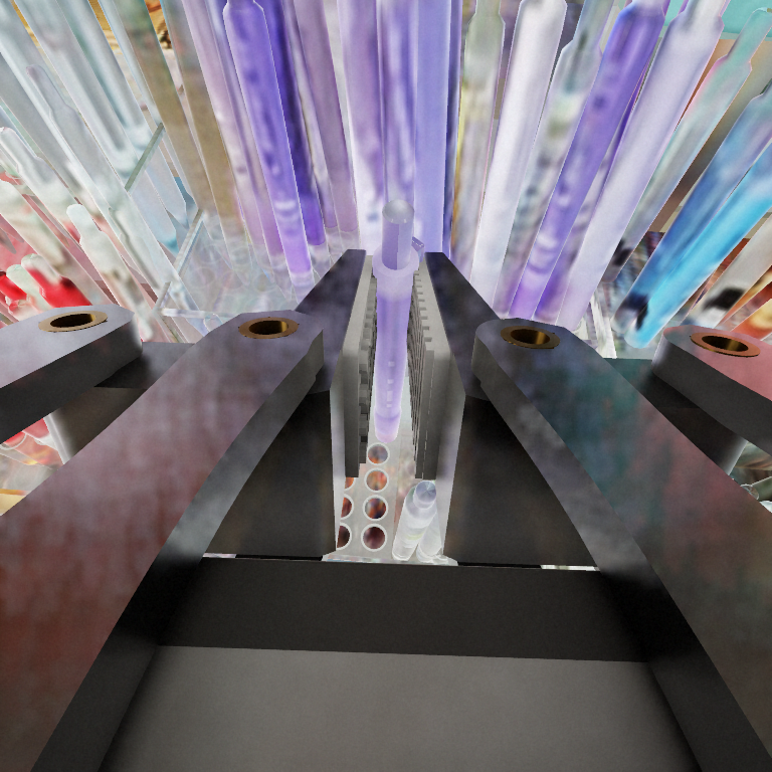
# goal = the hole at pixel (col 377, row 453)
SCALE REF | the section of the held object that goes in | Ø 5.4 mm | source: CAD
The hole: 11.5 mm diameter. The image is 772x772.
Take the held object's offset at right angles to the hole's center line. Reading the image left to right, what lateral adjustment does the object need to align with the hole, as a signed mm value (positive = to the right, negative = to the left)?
-4.1 mm

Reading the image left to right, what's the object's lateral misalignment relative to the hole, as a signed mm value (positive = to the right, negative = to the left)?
+4.1 mm

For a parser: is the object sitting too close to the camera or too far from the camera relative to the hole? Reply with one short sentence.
It is too close to the camera.

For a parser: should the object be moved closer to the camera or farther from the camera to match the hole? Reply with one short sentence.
It should be moved farther from the camera.

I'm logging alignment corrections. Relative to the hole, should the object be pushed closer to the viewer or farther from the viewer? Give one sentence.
It should be pushed farther from the viewer.

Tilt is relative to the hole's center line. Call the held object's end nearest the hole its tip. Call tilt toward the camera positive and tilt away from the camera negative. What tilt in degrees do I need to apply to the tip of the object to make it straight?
+4°

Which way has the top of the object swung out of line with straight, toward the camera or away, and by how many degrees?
Toward the camera, 4°
